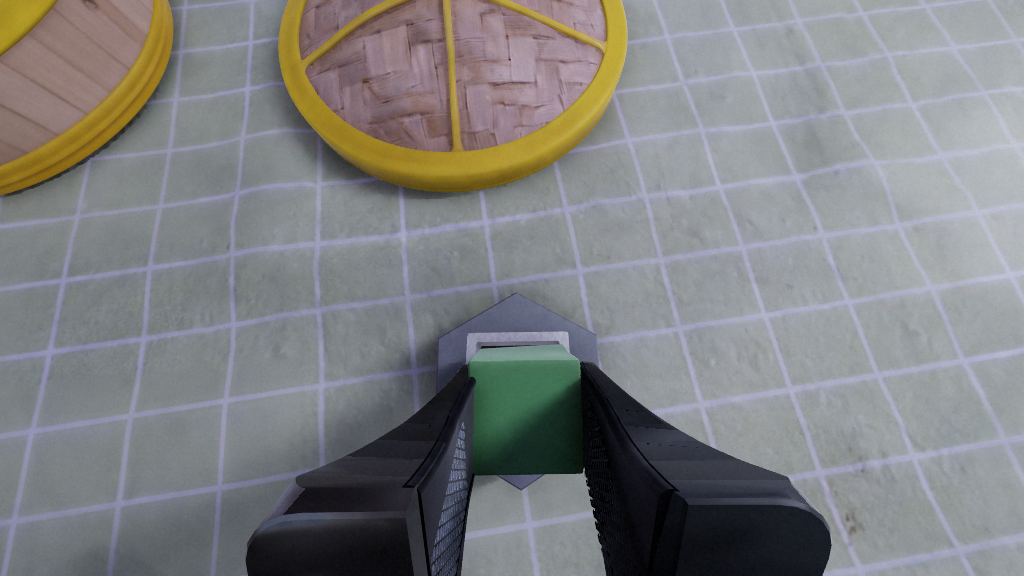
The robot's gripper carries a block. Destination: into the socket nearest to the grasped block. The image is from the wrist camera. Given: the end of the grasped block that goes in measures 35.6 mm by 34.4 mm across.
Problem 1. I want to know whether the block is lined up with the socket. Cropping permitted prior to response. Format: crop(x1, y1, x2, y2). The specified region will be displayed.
crop(440, 300, 610, 470)
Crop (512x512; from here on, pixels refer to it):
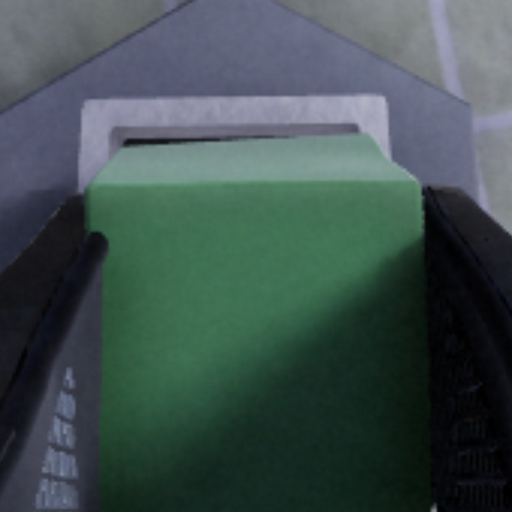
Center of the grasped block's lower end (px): (250, 266)
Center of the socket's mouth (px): (236, 253)
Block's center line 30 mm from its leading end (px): (256, 338)
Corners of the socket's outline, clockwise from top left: (104, 126), (361, 121), (376, 388), (102, 394)
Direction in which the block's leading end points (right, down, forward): [0.01, 0.05, 1.00]
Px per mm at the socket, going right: 7.1
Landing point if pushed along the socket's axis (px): (248, 264)
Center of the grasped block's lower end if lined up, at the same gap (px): (237, 255)
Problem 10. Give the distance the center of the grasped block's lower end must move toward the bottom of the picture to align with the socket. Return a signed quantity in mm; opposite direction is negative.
-1
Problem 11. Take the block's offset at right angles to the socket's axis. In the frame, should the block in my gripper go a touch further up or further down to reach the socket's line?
up
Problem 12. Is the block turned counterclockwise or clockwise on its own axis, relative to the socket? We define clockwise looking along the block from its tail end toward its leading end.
Counterclockwise
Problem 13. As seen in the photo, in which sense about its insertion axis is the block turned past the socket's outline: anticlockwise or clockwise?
anticlockwise
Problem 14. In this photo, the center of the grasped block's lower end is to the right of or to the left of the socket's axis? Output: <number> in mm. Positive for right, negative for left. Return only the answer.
2
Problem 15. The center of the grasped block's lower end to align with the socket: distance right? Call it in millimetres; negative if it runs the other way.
-2
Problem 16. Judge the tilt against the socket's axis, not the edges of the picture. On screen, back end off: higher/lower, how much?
Lower, 12°
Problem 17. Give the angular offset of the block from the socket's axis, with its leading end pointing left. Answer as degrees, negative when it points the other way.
-1
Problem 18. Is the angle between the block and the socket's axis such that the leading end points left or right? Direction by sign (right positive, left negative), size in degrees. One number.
1
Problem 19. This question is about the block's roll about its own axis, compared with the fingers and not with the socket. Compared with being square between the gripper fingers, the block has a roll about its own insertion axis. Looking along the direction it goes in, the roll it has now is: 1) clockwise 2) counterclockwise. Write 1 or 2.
2
